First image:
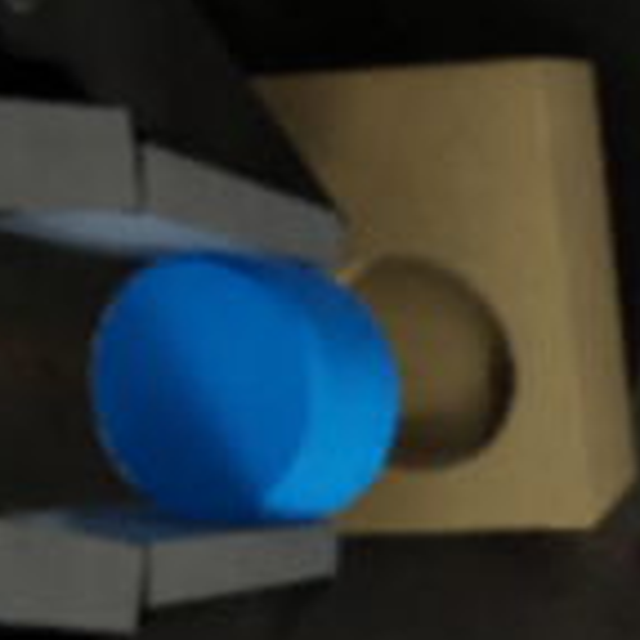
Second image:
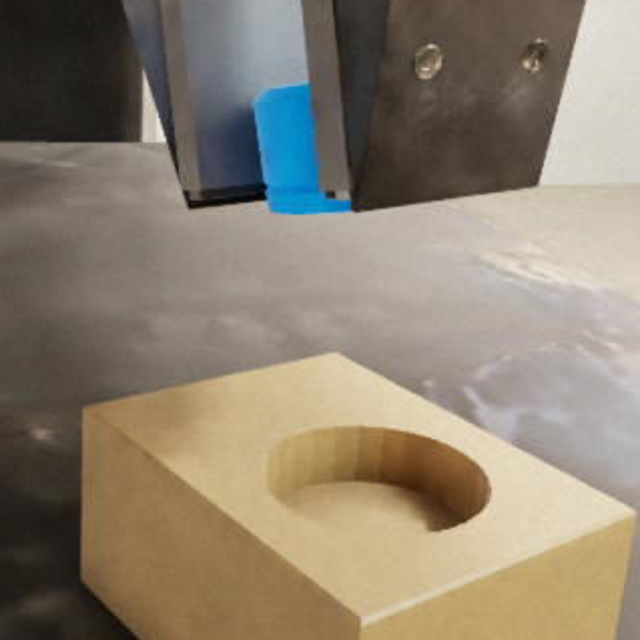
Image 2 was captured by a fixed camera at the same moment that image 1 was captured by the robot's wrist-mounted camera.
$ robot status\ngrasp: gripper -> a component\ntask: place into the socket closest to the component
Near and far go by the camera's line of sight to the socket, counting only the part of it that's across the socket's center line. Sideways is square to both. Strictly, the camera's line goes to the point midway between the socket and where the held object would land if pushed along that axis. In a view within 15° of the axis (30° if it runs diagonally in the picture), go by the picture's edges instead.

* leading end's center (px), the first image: [284, 393]
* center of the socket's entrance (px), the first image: [408, 366]
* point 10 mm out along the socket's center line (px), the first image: [381, 379]
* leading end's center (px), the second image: [384, 195]
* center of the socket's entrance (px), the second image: [375, 475]
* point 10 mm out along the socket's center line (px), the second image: [382, 408]
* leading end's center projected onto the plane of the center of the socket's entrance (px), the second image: [359, 464]
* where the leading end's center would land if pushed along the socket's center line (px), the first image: [405, 340]

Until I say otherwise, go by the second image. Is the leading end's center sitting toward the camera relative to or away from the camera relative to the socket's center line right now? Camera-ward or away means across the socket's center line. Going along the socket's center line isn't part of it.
away

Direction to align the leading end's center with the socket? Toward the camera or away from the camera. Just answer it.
toward

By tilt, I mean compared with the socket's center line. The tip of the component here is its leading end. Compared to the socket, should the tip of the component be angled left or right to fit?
Left.

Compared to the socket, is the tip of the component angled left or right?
Right.

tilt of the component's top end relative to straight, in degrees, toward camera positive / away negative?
-6°

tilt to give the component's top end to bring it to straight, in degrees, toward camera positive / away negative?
+6°

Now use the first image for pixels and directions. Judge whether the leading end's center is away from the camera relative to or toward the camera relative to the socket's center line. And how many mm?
toward, 1.5 mm

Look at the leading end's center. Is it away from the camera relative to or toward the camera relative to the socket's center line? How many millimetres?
toward, 1.5 mm
